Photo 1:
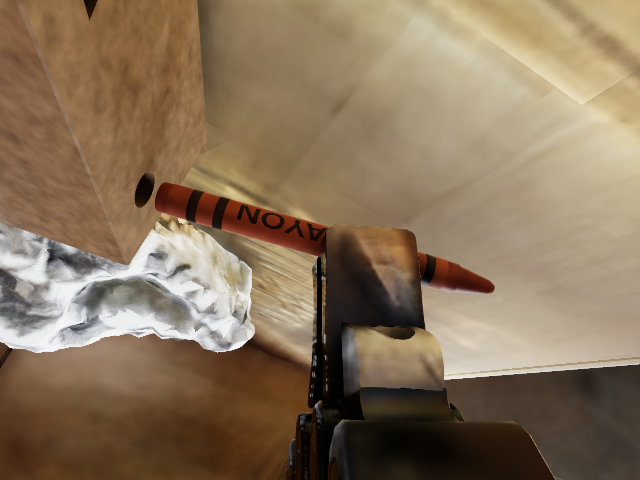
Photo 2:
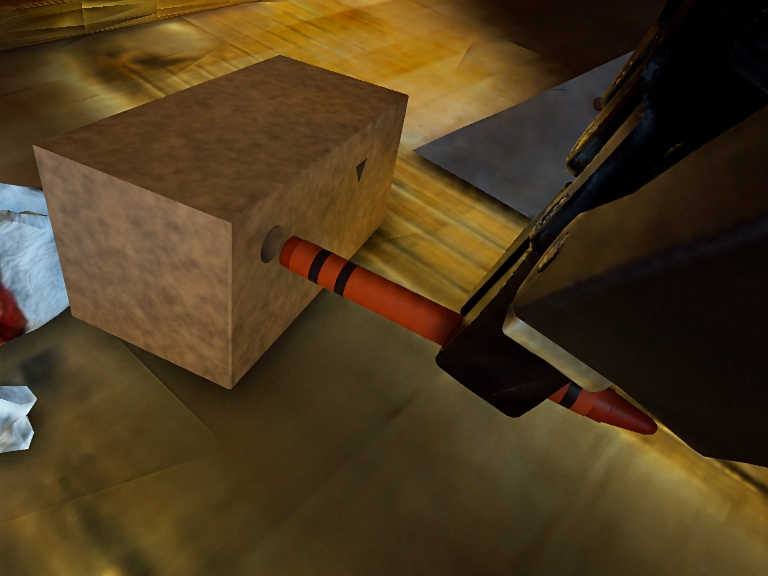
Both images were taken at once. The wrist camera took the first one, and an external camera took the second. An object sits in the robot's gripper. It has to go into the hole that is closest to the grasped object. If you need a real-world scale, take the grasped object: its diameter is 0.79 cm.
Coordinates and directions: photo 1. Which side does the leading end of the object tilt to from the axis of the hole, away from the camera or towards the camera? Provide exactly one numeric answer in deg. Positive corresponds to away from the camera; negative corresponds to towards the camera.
-3
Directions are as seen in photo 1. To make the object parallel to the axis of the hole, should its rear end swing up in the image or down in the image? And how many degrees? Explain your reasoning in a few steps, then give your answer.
Leading end at [160, 196]
50 mm back along its center line: [356, 250]
If it were straight, that would be at [353, 262]
The difference has a component of 11.8 px up in the image
At about 4.06 px/mm, that's 11.8 / 4.06 = 2.9 mm
Its rear end leans asin(2.9 / 50) = 3° that way, so its leading end points down in the image
=> down, 3°
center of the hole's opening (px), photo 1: [144, 189]
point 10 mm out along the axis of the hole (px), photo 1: [183, 202]
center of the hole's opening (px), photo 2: [272, 244]
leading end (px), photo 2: [287, 250]
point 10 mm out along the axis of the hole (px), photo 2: [310, 259]
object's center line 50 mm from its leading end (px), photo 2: [489, 349]
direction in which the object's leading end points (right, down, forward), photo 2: [-0.89, -0.43, 0.18]
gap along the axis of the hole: 4.1 mm
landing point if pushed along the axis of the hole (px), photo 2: [271, 243]
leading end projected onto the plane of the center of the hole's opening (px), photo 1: [144, 190]
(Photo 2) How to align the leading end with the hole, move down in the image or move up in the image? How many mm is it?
0.0 mm
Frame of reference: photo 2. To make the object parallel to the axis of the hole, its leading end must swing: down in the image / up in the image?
down
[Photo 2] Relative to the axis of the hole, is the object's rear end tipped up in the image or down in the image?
down
